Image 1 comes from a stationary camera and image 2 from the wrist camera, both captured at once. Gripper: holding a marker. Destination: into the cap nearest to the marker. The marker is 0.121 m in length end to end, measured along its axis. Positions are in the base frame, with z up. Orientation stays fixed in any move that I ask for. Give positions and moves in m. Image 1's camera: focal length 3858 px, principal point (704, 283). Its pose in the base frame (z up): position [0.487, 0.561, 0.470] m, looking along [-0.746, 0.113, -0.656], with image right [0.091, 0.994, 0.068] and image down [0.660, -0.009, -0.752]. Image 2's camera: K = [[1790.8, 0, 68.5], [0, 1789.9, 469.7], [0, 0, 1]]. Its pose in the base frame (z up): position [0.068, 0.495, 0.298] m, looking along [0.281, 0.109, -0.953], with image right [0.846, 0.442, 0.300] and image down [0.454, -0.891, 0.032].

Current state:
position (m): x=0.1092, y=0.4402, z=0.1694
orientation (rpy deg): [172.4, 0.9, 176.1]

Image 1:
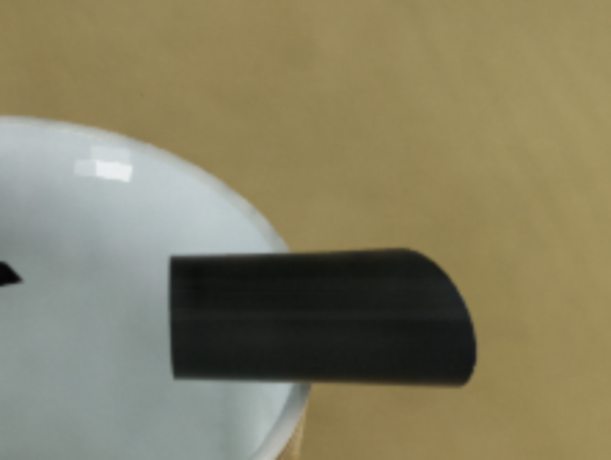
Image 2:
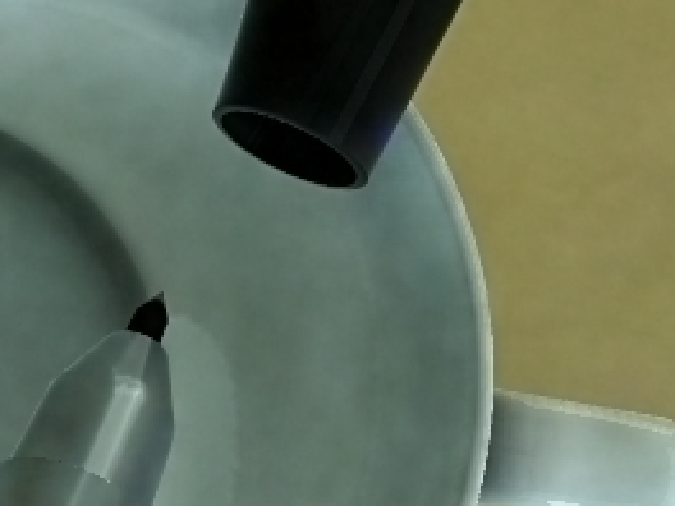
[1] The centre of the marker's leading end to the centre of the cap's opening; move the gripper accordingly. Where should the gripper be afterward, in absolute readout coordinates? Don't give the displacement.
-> x=0.1146, y=0.4586, z=0.1678

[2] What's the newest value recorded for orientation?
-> [172.4, 0.9, 176.1]

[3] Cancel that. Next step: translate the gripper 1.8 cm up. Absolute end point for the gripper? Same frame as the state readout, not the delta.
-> x=0.1092, y=0.4402, z=0.1874
